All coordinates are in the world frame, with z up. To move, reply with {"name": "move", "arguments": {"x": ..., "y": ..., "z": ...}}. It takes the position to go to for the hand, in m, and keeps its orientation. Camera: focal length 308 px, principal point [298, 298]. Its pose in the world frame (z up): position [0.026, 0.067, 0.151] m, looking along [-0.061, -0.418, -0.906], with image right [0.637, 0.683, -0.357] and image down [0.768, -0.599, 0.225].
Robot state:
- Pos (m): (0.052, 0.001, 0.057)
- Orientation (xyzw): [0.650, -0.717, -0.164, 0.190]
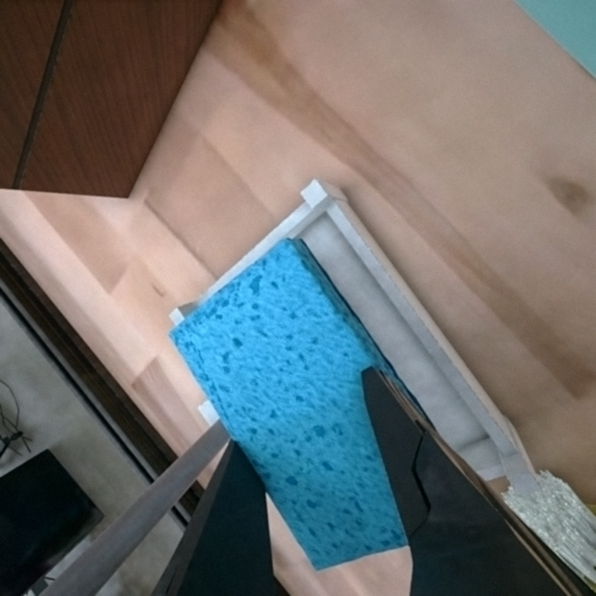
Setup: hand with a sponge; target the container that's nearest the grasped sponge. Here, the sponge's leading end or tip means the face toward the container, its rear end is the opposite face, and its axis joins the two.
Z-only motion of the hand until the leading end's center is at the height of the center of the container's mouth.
{"name": "move", "arguments": {"x": 0.052, "y": 0.001, "z": 0.033}}
